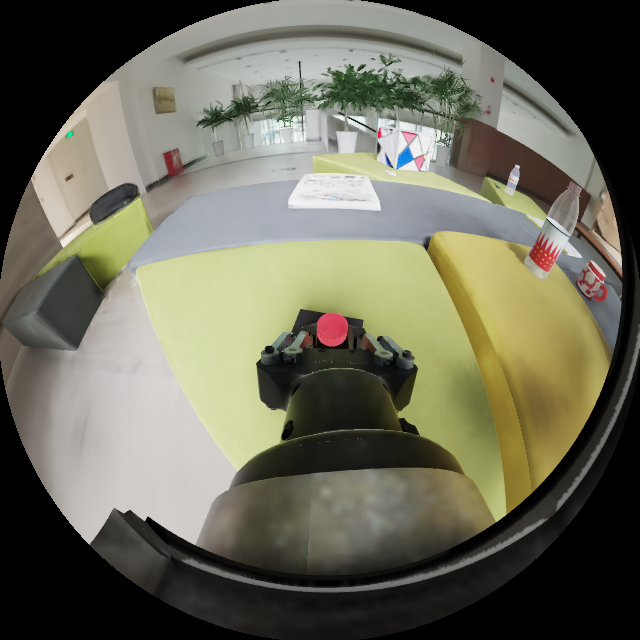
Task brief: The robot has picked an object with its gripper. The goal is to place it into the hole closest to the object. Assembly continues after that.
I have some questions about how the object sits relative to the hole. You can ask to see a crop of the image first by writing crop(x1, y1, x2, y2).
crop(270, 290, 370, 390)
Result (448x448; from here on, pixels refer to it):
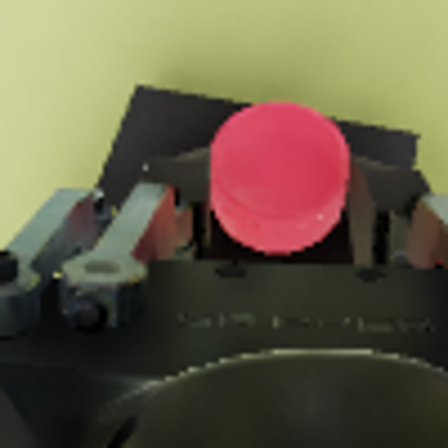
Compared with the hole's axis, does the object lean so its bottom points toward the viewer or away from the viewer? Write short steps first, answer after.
If it were straight, the object would be seen about 35° from end-on
It's seen about 30° from end-on
Its back end leans 35 - 30 = 5° toward the viewer, so its bottom points away from the viewer
Answer: Away
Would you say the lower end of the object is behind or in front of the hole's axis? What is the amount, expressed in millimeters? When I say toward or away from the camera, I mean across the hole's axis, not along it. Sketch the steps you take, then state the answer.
Bottom at (277, 197), hole at (275, 190)
Gap along the axis ≈ 1.4 mm
Pushed straight in, it lands at (277, 200)
Its miss has a component of 10.5 px toward the viewer
Scale that way ≈ 3.37 px/mm
Offset = 10.5 / 3.37 = 3.1 mm
Answer: In front, 3.1 mm
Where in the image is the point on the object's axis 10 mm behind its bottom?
(278, 176)
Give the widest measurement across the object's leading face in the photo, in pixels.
129 px
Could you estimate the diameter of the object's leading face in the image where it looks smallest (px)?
111 px
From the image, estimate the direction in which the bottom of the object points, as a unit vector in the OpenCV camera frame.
[0.02, 0.55, 0.84]
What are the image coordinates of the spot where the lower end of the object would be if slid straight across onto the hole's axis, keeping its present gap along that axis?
(275, 186)
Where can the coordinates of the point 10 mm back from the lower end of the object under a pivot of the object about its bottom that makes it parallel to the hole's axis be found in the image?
(278, 173)
